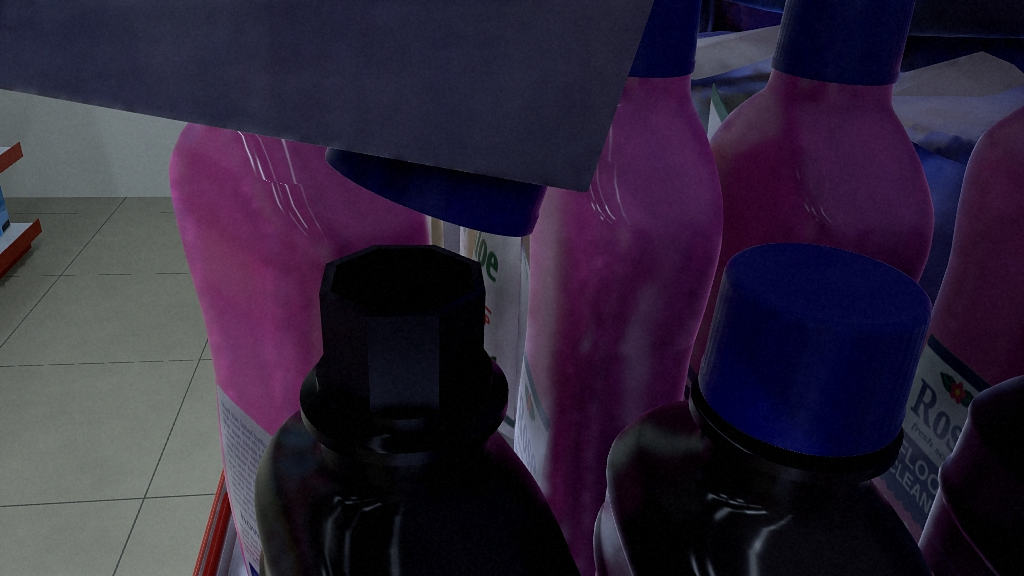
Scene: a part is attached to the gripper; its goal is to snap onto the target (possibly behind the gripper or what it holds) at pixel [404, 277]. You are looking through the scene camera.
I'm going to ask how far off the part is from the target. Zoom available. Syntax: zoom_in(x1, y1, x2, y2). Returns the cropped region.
zoom_in(210, 20, 560, 370)
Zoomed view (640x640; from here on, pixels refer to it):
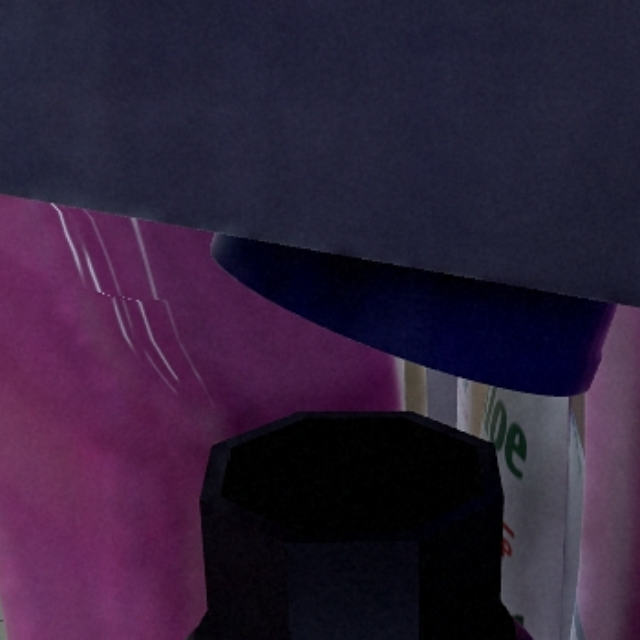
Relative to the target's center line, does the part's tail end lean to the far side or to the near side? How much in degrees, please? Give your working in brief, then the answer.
If it were straight, the part would be seen about 70° from end-on
It's seen about 79° from end-on
Its tail end leans 79 - 70 = 9° to the far side, so its leading end points to the near side
Answer: far side, 9°
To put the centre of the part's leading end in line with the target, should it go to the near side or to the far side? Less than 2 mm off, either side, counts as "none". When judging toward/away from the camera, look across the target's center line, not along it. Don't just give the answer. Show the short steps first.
Leading end at (404, 316), target at (356, 470)
Gap along the axis ≈ 11.5 mm
Pushed straight on, it lands at (404, 461)
Its miss has a component of 8.9 px to the far side
Scale that way ≈ 5.96 px/mm
Offset = 8.9 / 5.96 = 1.5 mm
Answer: none
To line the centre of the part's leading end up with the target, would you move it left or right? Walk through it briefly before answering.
Leading end at (404, 316), target at (356, 470)
Gap along the axis ≈ 11.5 mm
Pushed straight on, it lands at (404, 461)
Its miss has a component of 48.2 px right
Scale that way ≈ 13.49 px/mm
Offset = 48.2 / 13.49 = 3.6 mm
Answer: left
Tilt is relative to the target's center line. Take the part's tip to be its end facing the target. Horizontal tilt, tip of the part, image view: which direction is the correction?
Right
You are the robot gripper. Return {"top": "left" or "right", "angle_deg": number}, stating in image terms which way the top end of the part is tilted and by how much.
{"top": "right", "angle_deg": 19}
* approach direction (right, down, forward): [-0.05, 0.89, 0.46]
